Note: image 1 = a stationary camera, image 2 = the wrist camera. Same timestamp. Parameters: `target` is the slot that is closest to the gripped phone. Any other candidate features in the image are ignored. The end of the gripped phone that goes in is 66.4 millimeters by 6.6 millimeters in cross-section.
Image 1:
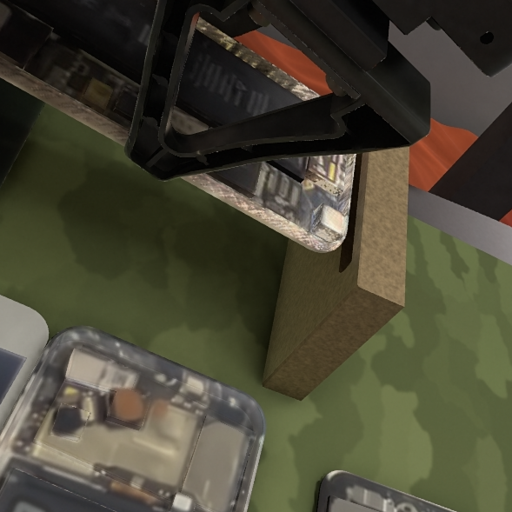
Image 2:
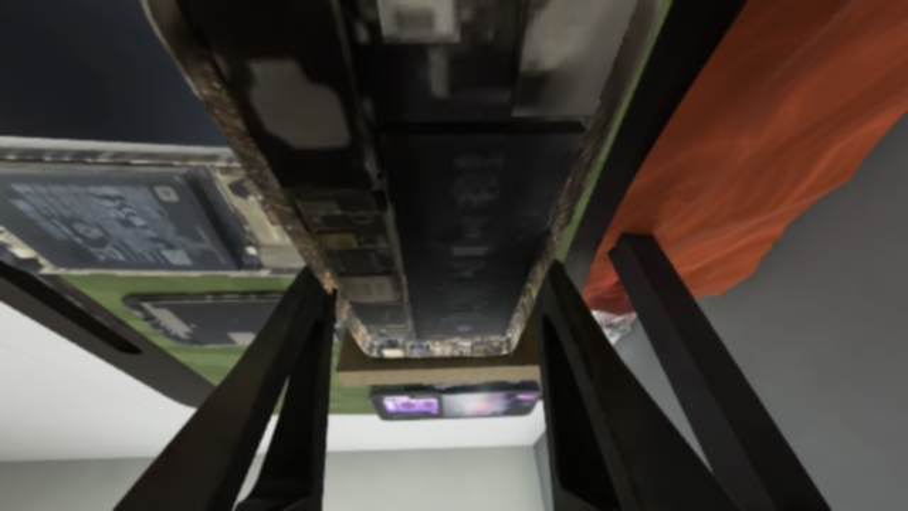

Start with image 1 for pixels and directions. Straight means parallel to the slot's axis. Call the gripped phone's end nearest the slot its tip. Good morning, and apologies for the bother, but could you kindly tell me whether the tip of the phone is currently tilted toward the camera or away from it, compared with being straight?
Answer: Away

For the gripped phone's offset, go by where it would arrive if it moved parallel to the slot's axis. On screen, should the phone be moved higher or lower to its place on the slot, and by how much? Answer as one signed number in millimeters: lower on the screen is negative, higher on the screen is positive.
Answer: -1.3 mm

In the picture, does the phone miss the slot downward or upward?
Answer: It misses upward in the picture.

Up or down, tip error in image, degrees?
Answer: Down 5.3°

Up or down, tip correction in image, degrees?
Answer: Up 5.3°

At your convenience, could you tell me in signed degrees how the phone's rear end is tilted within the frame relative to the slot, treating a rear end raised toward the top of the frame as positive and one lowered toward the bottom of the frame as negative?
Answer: +5.3°
